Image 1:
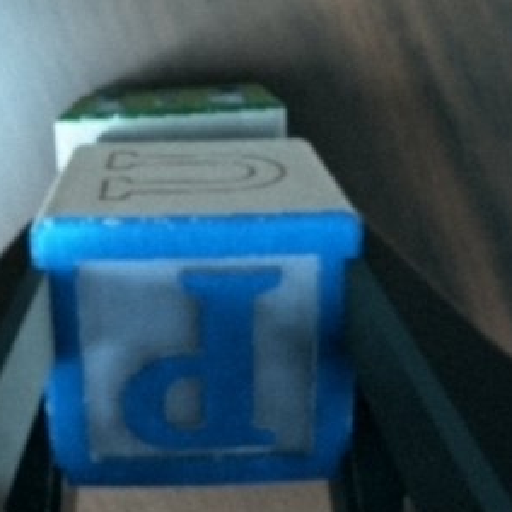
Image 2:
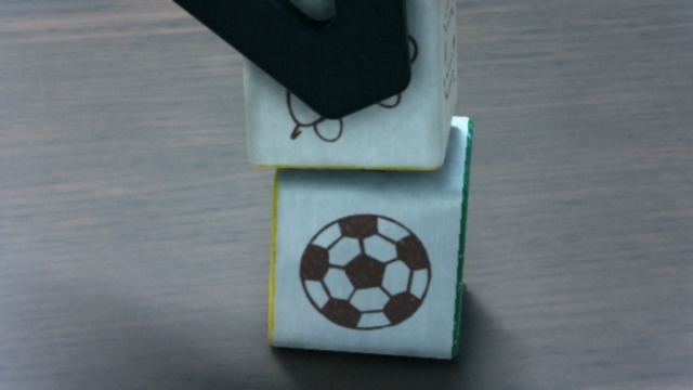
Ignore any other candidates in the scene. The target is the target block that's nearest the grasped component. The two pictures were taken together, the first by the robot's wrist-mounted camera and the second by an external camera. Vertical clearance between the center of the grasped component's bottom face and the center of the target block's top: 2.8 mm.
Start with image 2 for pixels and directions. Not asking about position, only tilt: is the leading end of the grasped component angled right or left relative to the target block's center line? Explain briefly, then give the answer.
Leading end at (355, 132)
10 mm back along its center line: (353, 74)
If it were straight, that would be at (358, 74)
The difference has a component of 4.9 px left
At about 6.33 px/mm, that's 4.9 / 6.33 = 0.8 mm
Its back end leans asin(0.8 / 10) = 5° that way, so its leading end points right
So: right
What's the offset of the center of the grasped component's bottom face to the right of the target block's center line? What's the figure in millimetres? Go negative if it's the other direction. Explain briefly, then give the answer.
Leading end at (355, 132), target block at (376, 145)
Gap along the axis ≈ 2.8 mm
Pushed straight on, it lands at (354, 148)
Its miss has a component of 21.5 px left
Scale that way ≈ 6.23 px/mm
Offset = 21.5 / 6.23 = 3.5 mm
So: -3.5
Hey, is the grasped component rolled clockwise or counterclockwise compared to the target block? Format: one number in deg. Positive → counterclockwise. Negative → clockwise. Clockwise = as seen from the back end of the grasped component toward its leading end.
-3
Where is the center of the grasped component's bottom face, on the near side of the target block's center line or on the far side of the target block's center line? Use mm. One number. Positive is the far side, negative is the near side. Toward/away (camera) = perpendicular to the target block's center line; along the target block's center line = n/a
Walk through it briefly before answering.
Image 2: leading end at (355, 132), target block at (376, 145)
Image 1: leading end at (192, 253), target block at (176, 223)
Let g be the gap along the axis, d the offset away from image 2's camera, and s the offset to the right in image 2
s ≈ -3.5 mm
In image 2 it looks 1.9 mm out along the axis: 0.91 g + 0.41 d = 1.9
In image 1 it looks 1.9 mm across the axis (right is positive): -1.0 d - 0.09 s = 1.9
Solving: g = 2.8 mm, d = -1.6 mm
So: -1.6
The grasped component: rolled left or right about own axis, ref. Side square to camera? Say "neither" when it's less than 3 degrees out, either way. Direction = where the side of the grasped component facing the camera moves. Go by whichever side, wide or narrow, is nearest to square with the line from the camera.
left
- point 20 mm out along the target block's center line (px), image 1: (178, 269)
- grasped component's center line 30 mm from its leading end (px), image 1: (199, 364)
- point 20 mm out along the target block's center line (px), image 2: (382, 29)
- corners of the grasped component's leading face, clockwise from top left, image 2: (275, 94), (458, 96), (442, 173), (246, 169)
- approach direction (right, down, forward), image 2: [-0.04, 0.90, 0.43]
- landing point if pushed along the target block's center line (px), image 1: (192, 247)
